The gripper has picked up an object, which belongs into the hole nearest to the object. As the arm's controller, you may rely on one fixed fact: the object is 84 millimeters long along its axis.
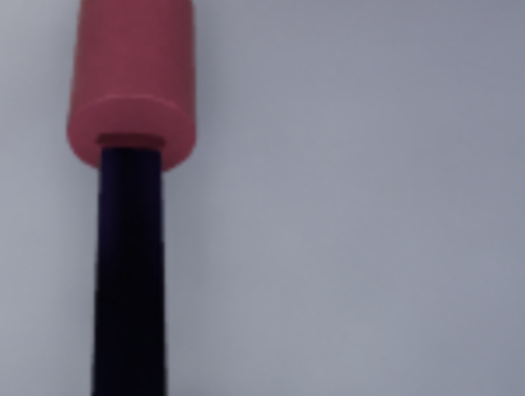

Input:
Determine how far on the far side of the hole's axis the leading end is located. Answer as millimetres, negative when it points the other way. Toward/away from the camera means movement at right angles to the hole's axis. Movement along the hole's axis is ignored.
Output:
-2.8
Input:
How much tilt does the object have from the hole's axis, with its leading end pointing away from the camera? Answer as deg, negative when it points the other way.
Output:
1
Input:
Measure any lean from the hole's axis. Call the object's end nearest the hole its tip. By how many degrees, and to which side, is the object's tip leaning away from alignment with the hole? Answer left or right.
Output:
2 degrees, left
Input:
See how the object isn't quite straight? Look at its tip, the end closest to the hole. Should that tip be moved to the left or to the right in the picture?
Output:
Right
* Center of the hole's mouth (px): [131, 139]
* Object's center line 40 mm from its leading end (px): [131, 378]
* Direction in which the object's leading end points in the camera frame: [0.02, -0.81, 0.58]
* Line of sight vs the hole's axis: 51 degrees
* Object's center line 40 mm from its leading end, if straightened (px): [121, 379]
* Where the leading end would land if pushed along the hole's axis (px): [132, 129]
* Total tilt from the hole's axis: 2 degrees
